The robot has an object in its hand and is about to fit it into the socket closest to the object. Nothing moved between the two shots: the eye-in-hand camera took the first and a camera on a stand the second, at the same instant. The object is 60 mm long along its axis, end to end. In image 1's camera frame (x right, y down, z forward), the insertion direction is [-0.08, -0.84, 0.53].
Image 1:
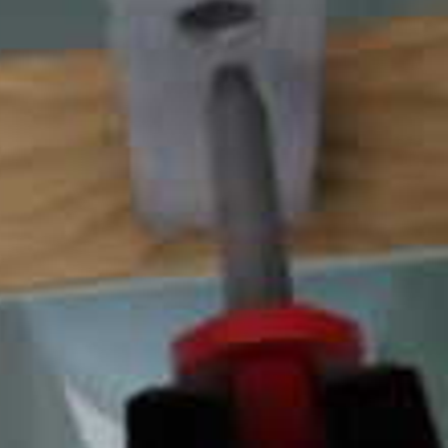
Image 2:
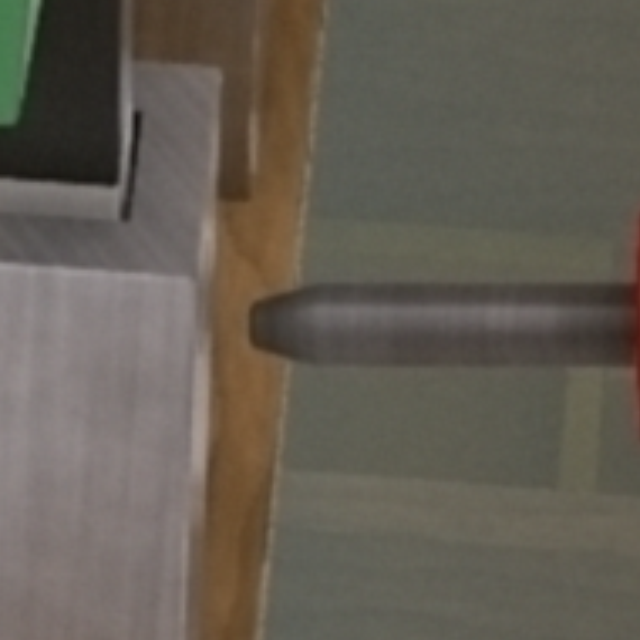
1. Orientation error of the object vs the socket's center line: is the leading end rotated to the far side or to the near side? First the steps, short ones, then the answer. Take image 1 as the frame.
If it were straight, the object would be seen about 67° from end-on
It's seen about 60° from end-on
Its back end leans 67 - 60 = 7° to the near side, so its leading end points to the far side
=> Far side

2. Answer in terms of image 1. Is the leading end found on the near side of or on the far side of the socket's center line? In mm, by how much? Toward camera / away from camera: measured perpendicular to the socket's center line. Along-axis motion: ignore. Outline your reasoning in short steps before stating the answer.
Image 1: leading end at [230, 70], socket at [216, 20]
Image 2: leading end at [250, 325], socket at [203, 290]
Let g be the gap along the axis, d the offset away from image 1's camera, and s the offset to the right in image 1
s ≈ 0.7 mm
In image 1 it looks 4.7 mm out along the axis: 0.91 g + 0.42 d = 4.7
In image 2 it looks 2.1 mm across the axis (down is positive): 0.64 d - 0.77 s = 2.1
Solving: g = 3.3 mm, d = 4.1 mm
=> Far side, 4.1 mm
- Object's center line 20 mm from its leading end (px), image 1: [254, 269]
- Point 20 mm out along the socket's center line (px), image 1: [241, 228]
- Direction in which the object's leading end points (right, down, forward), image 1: [-0.08, -0.77, 0.63]
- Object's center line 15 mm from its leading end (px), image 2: [467, 325]
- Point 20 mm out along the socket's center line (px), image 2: [496, 313]
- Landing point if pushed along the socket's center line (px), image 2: [203, 321]
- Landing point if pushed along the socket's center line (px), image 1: [226, 38]
